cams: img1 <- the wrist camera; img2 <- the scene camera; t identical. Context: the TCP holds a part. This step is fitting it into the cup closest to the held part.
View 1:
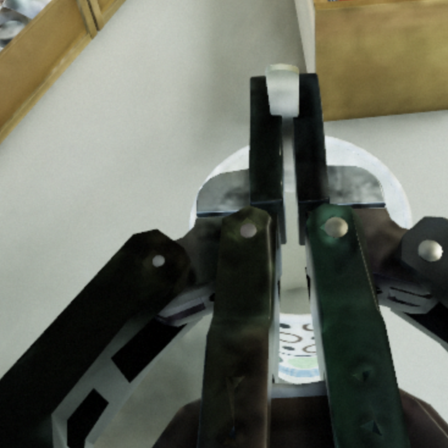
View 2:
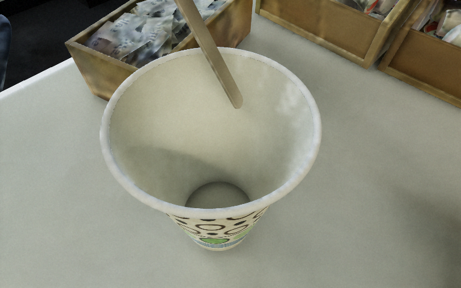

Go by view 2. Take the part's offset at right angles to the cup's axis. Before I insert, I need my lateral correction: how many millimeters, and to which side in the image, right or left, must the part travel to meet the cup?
11 mm, left
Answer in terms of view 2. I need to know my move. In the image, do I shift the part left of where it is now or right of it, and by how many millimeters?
Left of it, 11 mm
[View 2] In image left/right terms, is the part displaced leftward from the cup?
No
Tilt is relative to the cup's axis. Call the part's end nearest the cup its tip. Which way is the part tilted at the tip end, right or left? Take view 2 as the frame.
Right
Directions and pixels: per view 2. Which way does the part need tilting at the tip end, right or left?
Left
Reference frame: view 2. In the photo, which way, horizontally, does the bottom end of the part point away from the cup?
Right
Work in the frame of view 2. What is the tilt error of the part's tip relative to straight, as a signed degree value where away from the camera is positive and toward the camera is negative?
-9°
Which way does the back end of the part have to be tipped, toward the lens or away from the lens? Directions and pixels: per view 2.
Toward the lens
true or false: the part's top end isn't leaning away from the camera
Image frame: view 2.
false
